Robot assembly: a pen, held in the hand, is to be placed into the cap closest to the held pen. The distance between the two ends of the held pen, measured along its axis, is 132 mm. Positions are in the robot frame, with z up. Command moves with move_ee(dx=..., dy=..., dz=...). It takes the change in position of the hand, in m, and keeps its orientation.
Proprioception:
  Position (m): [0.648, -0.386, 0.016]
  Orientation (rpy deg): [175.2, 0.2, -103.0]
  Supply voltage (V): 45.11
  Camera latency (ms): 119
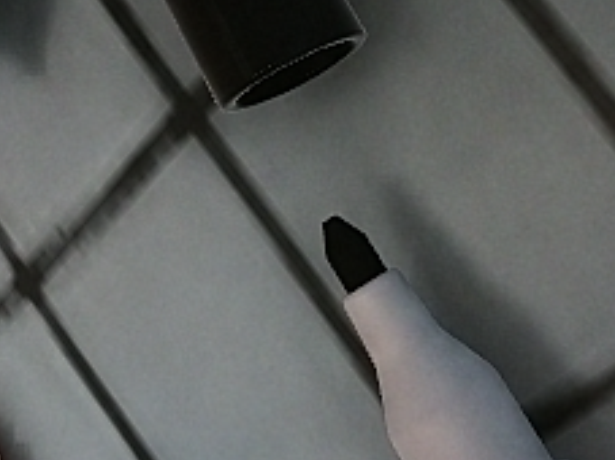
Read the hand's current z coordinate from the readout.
0.016 m
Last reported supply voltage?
45.11 V
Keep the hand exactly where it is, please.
move_ee(dx=0.000, dy=0.000, dz=0.000)
